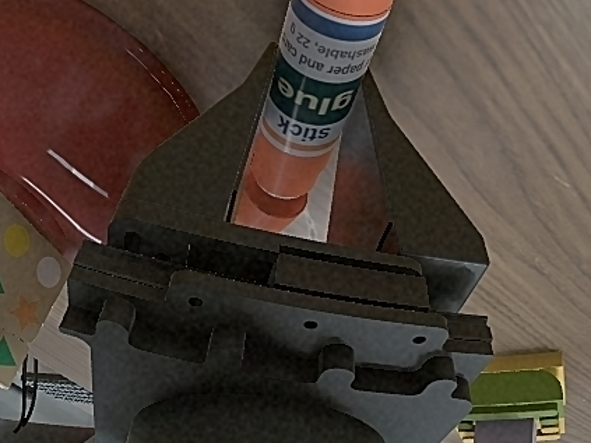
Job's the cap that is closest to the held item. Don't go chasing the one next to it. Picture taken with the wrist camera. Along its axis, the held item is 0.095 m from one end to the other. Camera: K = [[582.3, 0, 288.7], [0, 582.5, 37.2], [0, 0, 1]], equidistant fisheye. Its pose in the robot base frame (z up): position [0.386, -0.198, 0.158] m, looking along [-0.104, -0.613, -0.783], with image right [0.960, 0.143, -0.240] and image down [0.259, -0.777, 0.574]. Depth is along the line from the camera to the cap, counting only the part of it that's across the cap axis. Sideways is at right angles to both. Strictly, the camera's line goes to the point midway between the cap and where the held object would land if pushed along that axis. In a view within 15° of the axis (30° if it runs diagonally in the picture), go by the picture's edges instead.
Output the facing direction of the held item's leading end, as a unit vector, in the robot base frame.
[-0.07, -1.00, 0.00]
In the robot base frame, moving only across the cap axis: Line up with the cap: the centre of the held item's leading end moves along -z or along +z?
+z
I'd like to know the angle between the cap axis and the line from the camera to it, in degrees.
40 deg
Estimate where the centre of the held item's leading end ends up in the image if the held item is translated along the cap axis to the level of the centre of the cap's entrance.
[276, 182]
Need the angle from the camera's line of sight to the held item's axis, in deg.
39 deg
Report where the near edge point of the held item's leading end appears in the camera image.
[266, 194]
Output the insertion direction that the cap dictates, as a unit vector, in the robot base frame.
[-0.33, -0.94, 0.00]
